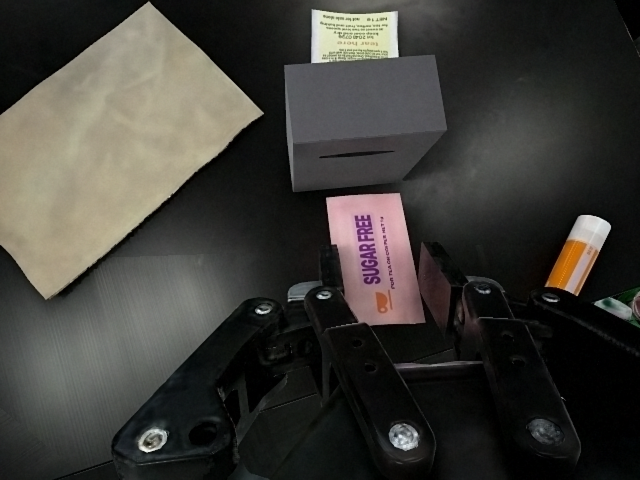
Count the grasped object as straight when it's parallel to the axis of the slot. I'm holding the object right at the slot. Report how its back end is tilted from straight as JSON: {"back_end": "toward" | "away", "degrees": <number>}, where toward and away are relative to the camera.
{"back_end": "toward", "degrees": 18}
